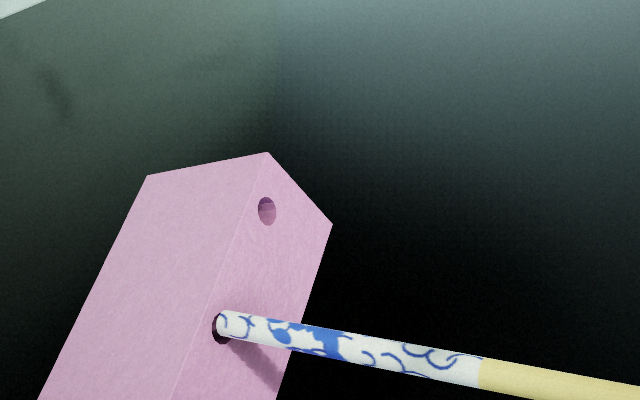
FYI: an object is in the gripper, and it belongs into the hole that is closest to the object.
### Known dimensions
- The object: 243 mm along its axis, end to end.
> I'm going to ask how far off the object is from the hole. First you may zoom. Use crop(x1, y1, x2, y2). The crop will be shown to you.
crop(180, 270, 310, 400)
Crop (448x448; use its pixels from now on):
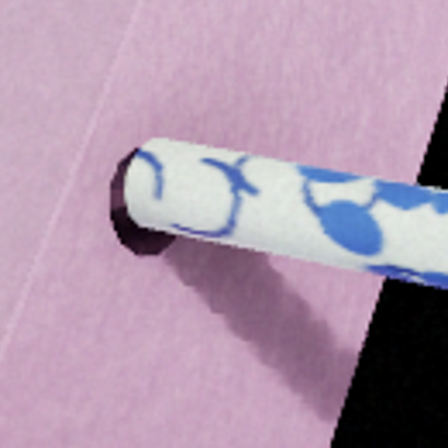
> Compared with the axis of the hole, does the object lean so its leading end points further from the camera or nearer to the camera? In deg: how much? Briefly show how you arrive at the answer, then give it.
If it were straight, the object would be seen about 47° from end-on
It's seen about 54° from end-on
Its rear end leans 54 - 47 = 7° further from the camera, so its leading end points nearer to the camera
Answer: 7° nearer
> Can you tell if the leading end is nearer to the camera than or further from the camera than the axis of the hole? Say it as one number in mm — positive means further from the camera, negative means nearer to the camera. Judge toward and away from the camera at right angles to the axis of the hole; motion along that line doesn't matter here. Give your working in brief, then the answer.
Leading end at x=145, y=180, hole at x=146, y=201
Gap along the axis ≈ 0.7 mm
Pushed straight in, it lands at x=138, y=181
Its miss has a component of 7.8 px nearer to the camera
Scale that way ≈ 8.55 px/mm
Offset = 7.8 / 8.55 = 0.9 mm
Answer: -0.9
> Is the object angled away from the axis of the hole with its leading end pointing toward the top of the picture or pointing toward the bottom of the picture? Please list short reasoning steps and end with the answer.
Leading end at x=145, y=180
20 mm back along its center line: x=355, y=221
If it were straight, that would be at x=340, y=171
The difference has a component of 50.4 px toward the bottom of the picture
At about 13.29 px/mm, that's 50.4 / 13.29 = 3.8 mm
Its rear end leans asin(3.8 / 20) = 11° that way, so its leading end points toward the top of the picture
Answer: Up
